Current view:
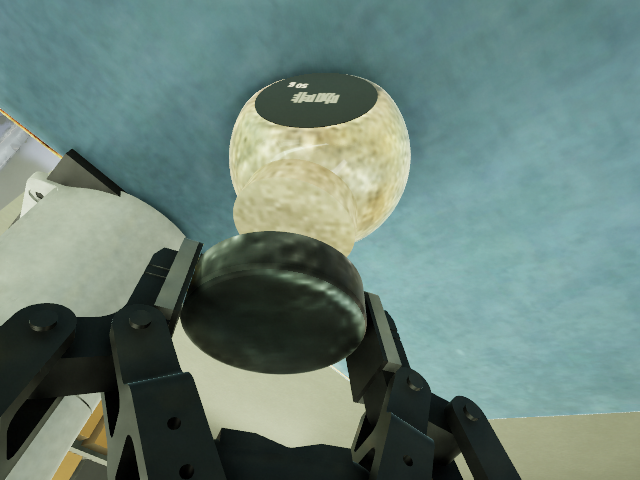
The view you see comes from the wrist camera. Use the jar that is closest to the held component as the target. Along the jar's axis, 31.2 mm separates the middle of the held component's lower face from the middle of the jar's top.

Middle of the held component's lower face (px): (278, 294)
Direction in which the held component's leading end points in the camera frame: [0.00, -0.68, 0.73]
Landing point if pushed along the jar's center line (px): (299, 237)
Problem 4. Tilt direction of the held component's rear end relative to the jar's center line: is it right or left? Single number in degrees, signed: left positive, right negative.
-11
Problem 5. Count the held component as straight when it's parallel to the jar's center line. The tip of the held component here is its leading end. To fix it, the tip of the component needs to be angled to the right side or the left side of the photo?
It needs to be angled to the right side.
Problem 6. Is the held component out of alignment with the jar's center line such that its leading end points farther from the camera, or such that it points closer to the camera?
Farther
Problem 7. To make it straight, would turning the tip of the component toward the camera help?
Yes
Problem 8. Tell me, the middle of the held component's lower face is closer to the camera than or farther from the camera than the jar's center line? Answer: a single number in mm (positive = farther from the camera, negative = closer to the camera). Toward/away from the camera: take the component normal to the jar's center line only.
+3
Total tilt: 12°
